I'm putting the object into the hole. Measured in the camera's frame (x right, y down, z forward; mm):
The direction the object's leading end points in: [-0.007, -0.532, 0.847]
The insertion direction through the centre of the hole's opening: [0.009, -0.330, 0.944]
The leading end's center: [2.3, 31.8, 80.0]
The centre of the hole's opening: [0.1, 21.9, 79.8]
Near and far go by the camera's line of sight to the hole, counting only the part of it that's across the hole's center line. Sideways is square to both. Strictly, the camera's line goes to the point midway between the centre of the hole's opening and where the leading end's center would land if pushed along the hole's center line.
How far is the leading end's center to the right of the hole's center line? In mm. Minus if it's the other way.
2.2
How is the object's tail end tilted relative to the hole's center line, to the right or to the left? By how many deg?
Right, 1°
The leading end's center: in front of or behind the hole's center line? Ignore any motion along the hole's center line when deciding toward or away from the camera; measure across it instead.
Behind
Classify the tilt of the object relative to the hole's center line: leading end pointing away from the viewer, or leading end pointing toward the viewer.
Toward
